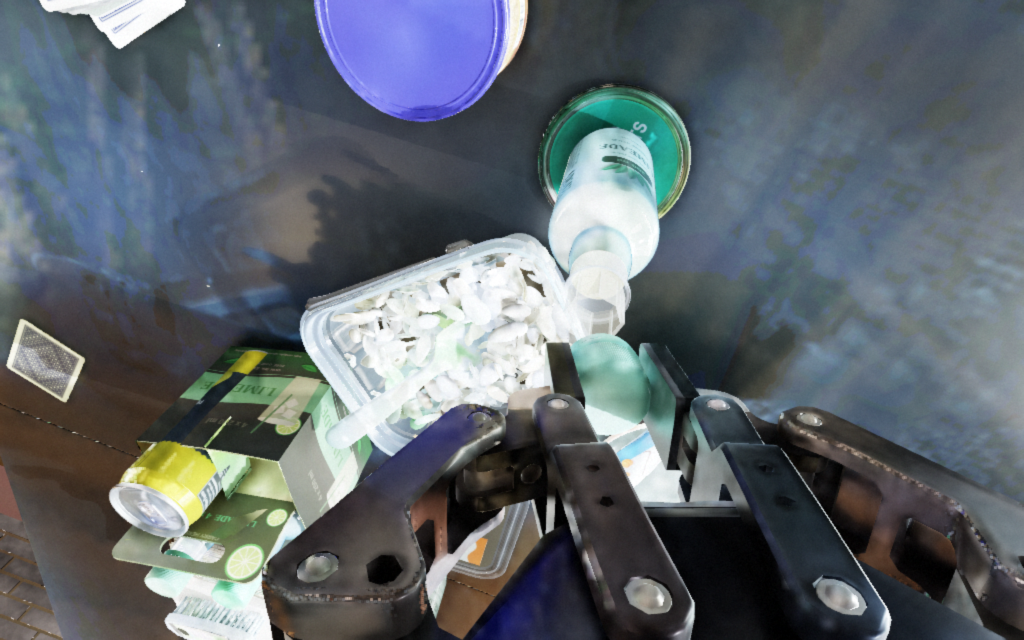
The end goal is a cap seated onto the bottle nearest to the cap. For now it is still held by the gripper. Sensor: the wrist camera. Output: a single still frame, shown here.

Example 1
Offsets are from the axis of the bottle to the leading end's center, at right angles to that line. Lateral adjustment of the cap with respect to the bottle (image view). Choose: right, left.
Left

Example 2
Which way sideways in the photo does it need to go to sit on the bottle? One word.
left

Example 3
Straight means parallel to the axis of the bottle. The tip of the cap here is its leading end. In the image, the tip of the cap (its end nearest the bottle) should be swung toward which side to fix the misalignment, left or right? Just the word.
right

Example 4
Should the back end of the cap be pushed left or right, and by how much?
Left, 11.2°

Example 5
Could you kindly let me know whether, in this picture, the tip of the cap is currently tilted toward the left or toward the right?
The tip is tilted toward the left.

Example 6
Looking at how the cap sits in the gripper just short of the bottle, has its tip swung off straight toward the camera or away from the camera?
Its tip has swung 13.1° away from the camera.

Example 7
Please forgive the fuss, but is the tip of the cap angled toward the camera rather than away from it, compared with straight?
No

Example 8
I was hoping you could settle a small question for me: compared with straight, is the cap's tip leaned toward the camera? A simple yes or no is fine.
No

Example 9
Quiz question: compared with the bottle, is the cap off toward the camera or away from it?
Away from it

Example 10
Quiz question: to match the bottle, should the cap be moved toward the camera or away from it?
Toward it
